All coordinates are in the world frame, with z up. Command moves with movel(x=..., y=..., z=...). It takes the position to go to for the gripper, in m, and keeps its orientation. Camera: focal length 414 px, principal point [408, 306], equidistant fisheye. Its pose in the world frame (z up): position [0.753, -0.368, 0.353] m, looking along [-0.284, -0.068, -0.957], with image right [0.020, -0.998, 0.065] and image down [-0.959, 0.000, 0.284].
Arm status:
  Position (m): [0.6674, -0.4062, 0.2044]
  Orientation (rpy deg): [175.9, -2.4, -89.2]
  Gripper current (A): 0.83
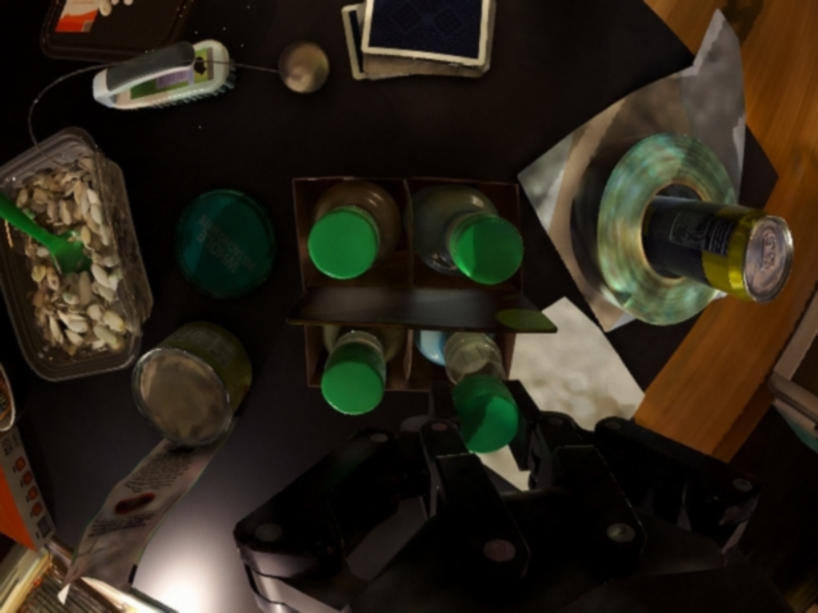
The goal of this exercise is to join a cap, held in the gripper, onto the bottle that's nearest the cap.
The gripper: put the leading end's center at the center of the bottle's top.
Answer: movel(x=0.6731, y=-0.4096, z=0.1957)
